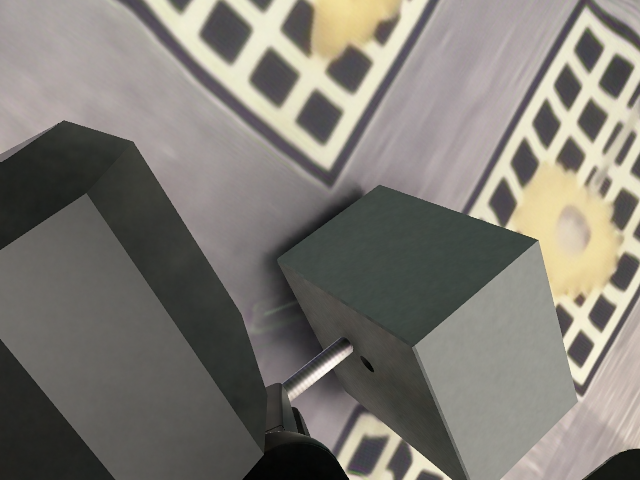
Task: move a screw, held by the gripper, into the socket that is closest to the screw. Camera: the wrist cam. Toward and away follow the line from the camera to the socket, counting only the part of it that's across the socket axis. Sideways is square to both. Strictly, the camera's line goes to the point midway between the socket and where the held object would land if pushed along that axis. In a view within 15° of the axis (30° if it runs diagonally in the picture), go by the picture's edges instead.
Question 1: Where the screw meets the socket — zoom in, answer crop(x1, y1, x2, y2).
crop(250, 270, 410, 430)
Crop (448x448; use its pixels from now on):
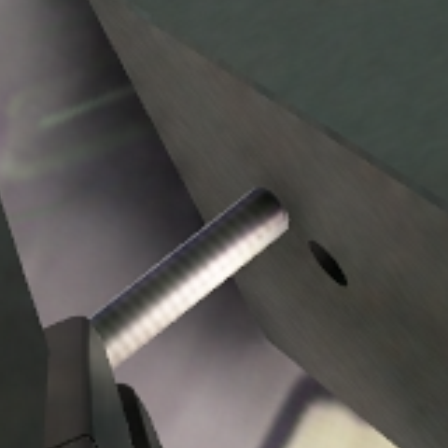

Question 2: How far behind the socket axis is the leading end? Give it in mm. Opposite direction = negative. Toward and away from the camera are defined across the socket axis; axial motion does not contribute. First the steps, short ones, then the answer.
Leading end at (276, 204), socket at (328, 263)
Gap along the axis ≈ 1.4 mm
Pushed straight in, it lands at (286, 195)
Its miss has a component of 10.0 px toward the viewer
Scale that way ≈ 2.46 px/mm
Offset = 10.0 / 2.46 = 4.1 mm
Final answer: -4.1

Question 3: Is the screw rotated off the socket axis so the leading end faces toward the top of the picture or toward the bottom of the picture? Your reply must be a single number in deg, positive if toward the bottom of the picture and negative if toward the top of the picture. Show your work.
Leading end at (276, 204)
20 mm back along its center line: (124, 324)
If it were straight, that would be at (126, 326)
The difference has a component of 2.2 px toward the top of the picture
At about 10.07 px/mm, that's 2.2 / 10.07 = 0.2 mm
Its rear end leans asin(0.2 / 20) = 1° that way, so its leading end points toward the bottom of the picture
Final answer: 1

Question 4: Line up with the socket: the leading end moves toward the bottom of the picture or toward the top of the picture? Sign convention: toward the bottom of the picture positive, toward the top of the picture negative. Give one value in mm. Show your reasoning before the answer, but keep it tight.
Leading end at (276, 204), socket at (328, 263)
Gap along the axis ≈ 1.4 mm
Pushed straight in, it lands at (286, 195)
Its miss has a component of 78.5 px toward the top of the picture
Scale that way ≈ 9.69 px/mm
Offset = 78.5 / 9.69 = 8.1 mm
Final answer: 8.1
